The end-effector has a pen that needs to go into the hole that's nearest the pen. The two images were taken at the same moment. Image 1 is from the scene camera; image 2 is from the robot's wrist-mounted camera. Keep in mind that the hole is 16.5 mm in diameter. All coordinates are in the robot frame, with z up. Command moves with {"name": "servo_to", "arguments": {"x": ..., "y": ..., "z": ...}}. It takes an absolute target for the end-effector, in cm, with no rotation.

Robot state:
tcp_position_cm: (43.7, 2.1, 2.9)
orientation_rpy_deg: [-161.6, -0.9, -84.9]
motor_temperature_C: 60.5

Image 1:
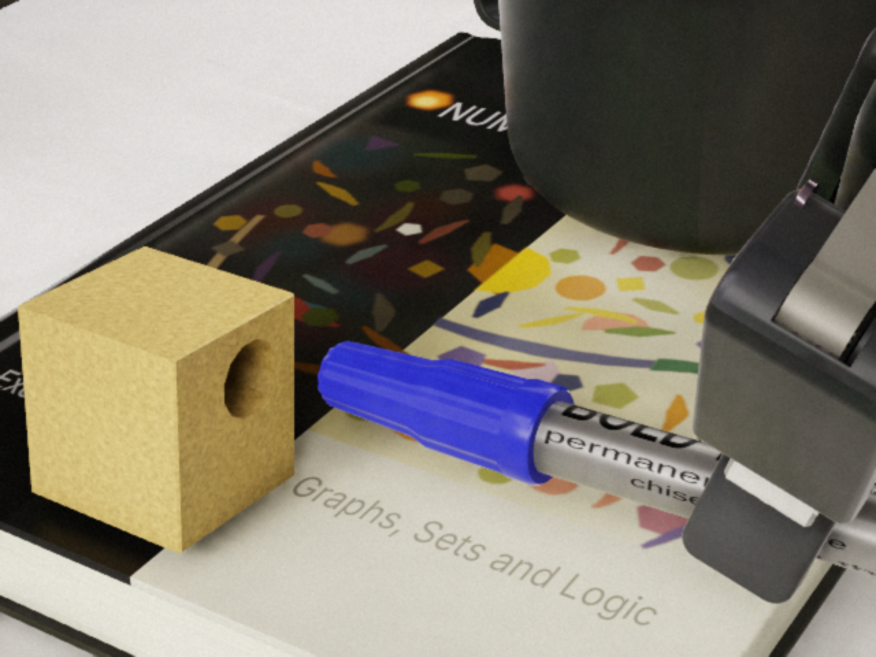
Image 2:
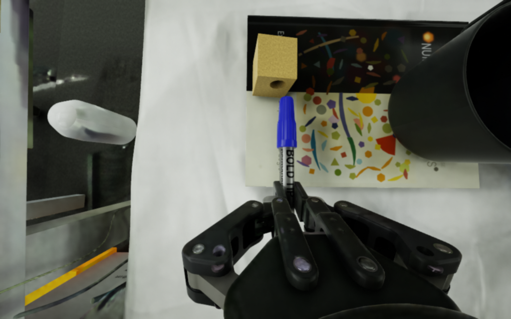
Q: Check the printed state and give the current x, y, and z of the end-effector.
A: (43.7, 2.1, 2.9)
